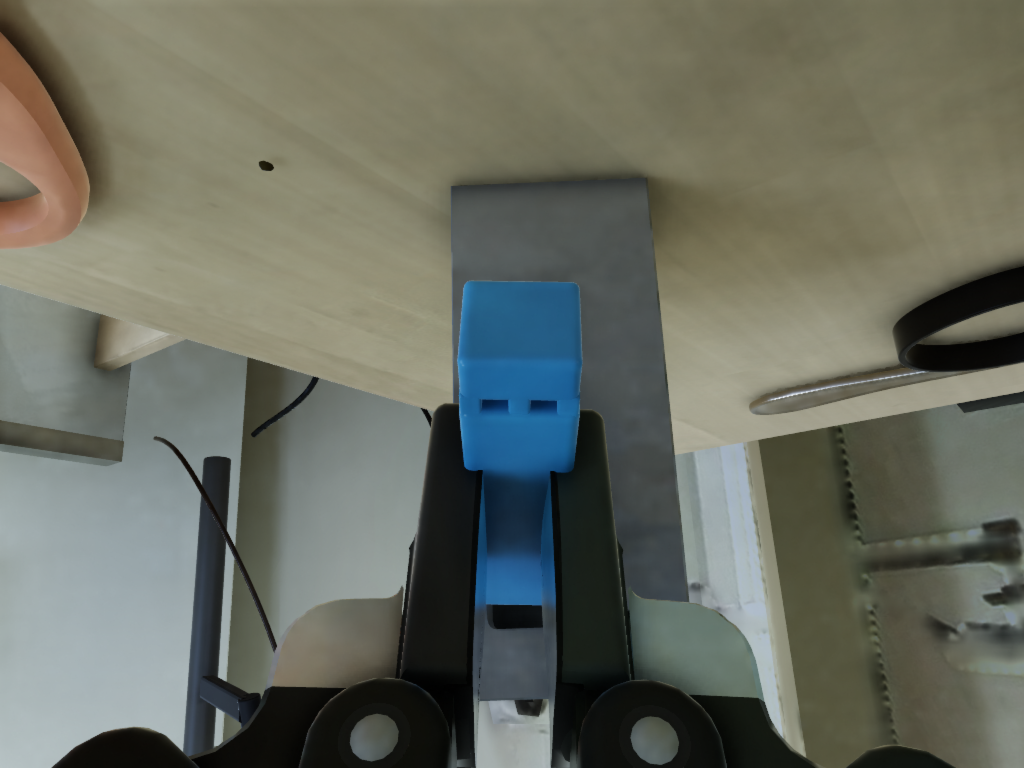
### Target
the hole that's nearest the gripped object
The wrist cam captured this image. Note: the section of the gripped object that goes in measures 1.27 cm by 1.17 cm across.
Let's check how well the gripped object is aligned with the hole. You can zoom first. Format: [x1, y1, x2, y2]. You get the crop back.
[360, 390, 720, 750]
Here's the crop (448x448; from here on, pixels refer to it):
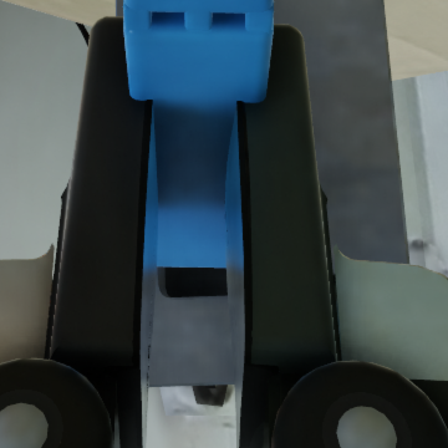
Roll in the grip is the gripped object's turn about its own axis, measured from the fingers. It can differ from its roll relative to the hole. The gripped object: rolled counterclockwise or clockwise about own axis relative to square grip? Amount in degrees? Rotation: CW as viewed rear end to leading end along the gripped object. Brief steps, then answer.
Across its leading end, its midline runs from (147, 227) to (246, 229)
Square in the fingers, that would run from (147, 227) to (246, 229)
So it's rolled about 0°
Final answer: 0°
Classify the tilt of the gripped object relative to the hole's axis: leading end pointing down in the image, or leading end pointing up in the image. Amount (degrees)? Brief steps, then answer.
Leading end at (196, 228)
30 mm back along its center line: (199, 110)
If it were straight, that would be at (191, 205)
The difference has a component of 97.0 px up in the image
At about 9.96 px/mm, that's 97.0 / 9.96 = 9.7 mm
Its rear end leans asin(9.7 / 30) = 19° that way, so its leading end points down in the image
Final answer: 19° down
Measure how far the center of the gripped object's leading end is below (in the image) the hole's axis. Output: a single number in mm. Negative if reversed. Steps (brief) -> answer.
Leading end at (196, 228), hole at (217, 236)
Gap along the axis ≈ 12.9 mm
Pushed straight in, it lands at (198, 235)
Its miss has a component of 1.1 px up in the image
Scale that way ≈ 7.33 px/mm
Offset = 1.1 / 7.33 = 0.2 mm
Final answer: -0.2
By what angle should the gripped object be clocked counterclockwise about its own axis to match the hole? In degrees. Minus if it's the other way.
+3
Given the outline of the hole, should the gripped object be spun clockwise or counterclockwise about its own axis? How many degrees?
3° counterclockwise
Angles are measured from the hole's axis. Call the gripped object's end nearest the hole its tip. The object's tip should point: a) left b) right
b
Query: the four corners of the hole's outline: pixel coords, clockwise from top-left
(155, 181), (275, 176), (282, 293), (158, 298)
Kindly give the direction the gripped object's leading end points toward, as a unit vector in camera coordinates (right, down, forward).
[0.00, 0.60, 0.80]
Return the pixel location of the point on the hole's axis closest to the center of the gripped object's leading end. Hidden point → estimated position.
(218, 229)
